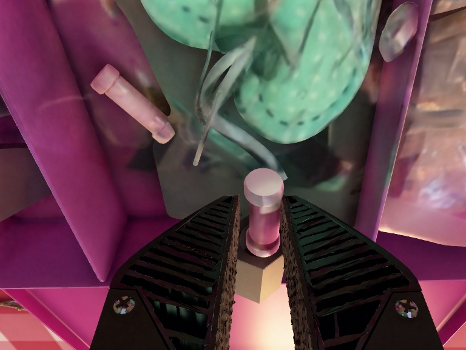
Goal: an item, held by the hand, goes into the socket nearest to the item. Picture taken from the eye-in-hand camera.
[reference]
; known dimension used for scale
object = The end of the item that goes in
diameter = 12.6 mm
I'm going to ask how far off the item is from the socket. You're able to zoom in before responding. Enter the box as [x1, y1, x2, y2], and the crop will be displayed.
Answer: [200, 170, 330, 300]
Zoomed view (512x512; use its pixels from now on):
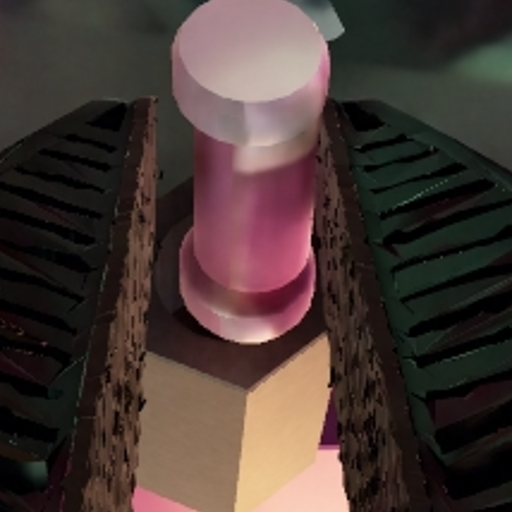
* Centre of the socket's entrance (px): (227, 272)
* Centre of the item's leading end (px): (245, 289)
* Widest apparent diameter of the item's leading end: 134 px
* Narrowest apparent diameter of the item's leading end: 115 px
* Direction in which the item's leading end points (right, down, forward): [0.00, 0.65, 0.76]
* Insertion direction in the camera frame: [0.02, 0.56, 0.83]
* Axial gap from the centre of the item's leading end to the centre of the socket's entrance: 1 mm
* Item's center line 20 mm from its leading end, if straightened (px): (255, 188)
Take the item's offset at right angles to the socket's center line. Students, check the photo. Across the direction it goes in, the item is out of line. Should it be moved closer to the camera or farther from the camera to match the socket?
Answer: Farther
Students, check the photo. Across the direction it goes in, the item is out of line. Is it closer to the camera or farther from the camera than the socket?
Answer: Closer
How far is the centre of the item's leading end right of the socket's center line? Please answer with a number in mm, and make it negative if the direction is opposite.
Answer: 2
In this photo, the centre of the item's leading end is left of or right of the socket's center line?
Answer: Right
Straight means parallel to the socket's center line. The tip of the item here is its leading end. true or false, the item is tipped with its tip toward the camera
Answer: true
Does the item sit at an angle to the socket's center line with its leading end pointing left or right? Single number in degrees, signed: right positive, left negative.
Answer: 0
